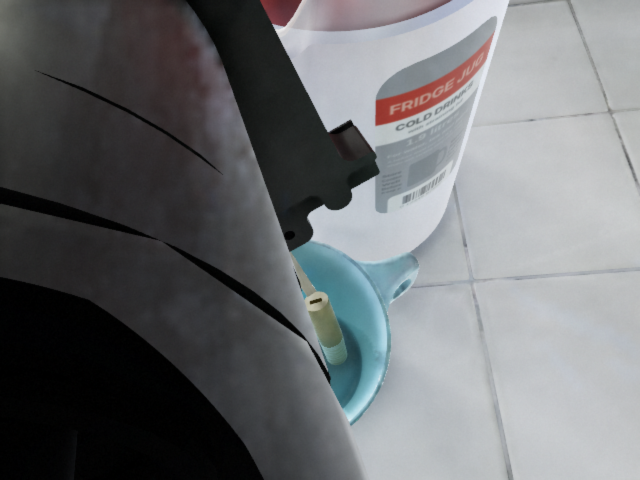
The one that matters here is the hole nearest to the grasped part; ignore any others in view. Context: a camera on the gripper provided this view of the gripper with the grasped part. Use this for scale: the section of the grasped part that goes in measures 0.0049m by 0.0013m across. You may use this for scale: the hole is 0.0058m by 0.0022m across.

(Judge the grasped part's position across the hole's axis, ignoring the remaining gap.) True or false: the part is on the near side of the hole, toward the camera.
False
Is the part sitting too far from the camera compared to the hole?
Yes
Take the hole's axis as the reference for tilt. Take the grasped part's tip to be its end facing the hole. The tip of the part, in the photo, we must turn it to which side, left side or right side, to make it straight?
left
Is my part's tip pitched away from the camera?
No.
